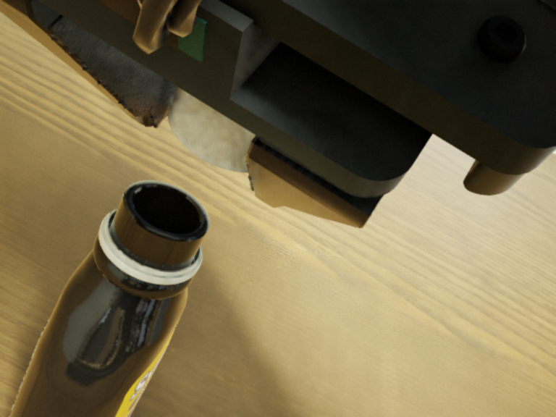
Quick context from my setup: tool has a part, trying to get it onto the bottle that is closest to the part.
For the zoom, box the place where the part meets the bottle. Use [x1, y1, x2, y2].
[40, 30, 300, 290]
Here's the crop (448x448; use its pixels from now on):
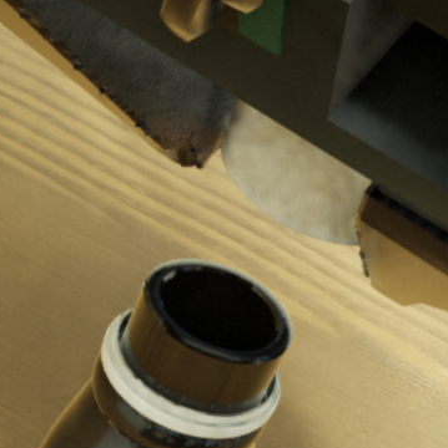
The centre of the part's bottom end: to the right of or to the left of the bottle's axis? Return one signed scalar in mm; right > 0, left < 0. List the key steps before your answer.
Lower end at (321, 174), bottle at (220, 307)
Gap along the axis ≈ 29.6 mm
Pushed straight on, it lands at (248, 326)
Its miss has a component of 32.9 px right
Scale that way ≈ 6.52 px/mm
Offset = 32.9 / 6.52 = 5.0 mm
Answer: 5.0
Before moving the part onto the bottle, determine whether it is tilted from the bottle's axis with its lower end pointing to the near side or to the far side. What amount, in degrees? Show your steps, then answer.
If it were straight, the part would be seen about 62° from end-on
It's seen about 55° from end-on
Its top leans 62 - 55 = 7° to the near side, so its lower end points to the far side
Answer: 7° to the far side
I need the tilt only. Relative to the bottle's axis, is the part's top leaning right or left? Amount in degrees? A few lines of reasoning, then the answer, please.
Lower end at (321, 174)
10 mm back along its center line: (345, 119)
If it were straight, that would be at (348, 116)
The difference has a component of 1.3 px left
At about 7.33 px/mm, that's 1.3 / 7.33 = 0.2 mm
Its top leans asin(0.2 / 10) = 1° that way, so its lower end points right
Answer: 1° left
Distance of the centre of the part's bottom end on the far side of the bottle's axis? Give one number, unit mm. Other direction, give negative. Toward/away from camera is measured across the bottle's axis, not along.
-1.6
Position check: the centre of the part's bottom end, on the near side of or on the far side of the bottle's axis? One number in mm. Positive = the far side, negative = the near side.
-1.6
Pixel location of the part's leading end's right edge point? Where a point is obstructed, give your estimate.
(415, 217)
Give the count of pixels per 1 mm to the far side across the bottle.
3.8
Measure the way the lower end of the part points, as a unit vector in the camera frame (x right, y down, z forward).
[-0.38, 0.68, 0.62]
